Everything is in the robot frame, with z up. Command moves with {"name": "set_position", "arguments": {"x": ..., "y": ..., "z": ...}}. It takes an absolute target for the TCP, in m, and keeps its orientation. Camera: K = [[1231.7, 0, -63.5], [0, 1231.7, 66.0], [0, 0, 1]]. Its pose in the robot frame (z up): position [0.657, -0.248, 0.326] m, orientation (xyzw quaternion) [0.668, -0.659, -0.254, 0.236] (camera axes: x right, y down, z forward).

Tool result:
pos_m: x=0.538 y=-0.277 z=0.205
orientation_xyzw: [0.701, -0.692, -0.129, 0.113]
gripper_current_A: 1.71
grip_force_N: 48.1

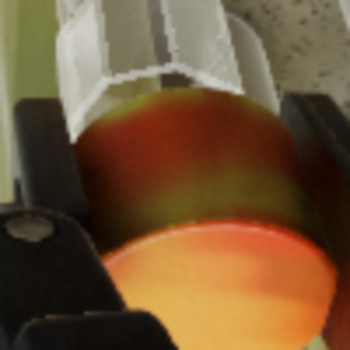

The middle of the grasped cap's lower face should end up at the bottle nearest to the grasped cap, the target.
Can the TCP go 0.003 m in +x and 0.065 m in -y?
{"name": "set_position", "arguments": {"x": 0.541, "y": -0.342, "z": 0.205}}

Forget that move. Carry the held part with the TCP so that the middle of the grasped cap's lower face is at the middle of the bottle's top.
{"name": "set_position", "arguments": {"x": 0.540, "y": -0.275, "z": 0.200}}
